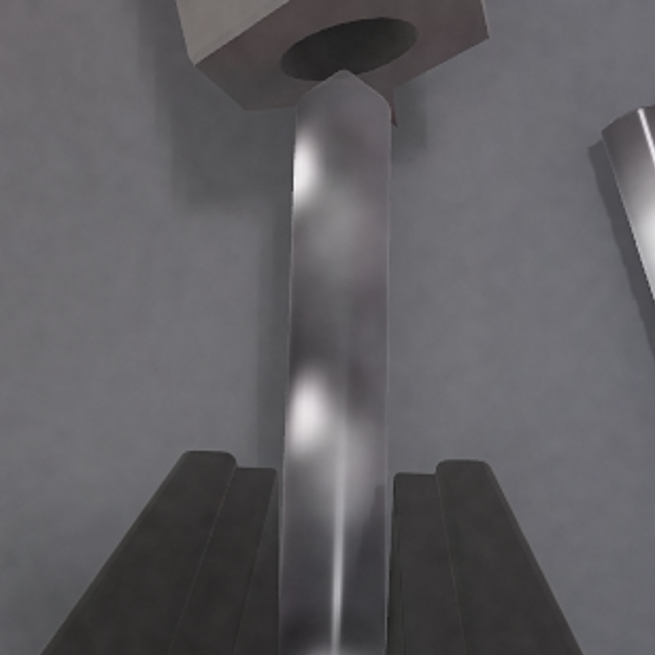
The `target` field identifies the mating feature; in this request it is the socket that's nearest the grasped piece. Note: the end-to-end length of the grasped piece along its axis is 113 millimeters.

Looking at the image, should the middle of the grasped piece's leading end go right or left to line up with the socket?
Right
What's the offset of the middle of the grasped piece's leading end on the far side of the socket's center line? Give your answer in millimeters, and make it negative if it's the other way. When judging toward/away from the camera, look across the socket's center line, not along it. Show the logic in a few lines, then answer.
Leading end at (344, 72), socket at (348, 51)
Gap along the axis ≈ 0.5 mm
Pushed straight in, it lands at (342, 66)
Its miss has a component of 13.5 px farther from the camera
Scale that way ≈ 4.57 px/mm
Offset = 13.5 / 4.57 = 3.0 mm
Answer: +3.0
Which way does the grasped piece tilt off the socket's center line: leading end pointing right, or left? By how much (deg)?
Right, 12 degrees
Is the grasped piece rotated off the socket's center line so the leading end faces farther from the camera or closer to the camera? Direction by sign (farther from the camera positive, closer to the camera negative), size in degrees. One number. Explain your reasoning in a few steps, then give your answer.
If it were straight, the grasped piece would be seen about 71° from end-on
It's seen about 57° from end-on
Its rear end leans 71 - 57 = 14° closer to the camera, so its leading end points farther from the camera
Answer: +14
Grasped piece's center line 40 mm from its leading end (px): (334, 542)
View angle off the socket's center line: 70 degrees
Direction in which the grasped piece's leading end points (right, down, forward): [0.02, -0.99, 0.11]
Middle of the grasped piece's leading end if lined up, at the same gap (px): (350, 57)
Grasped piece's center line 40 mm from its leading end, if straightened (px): (442, 532)
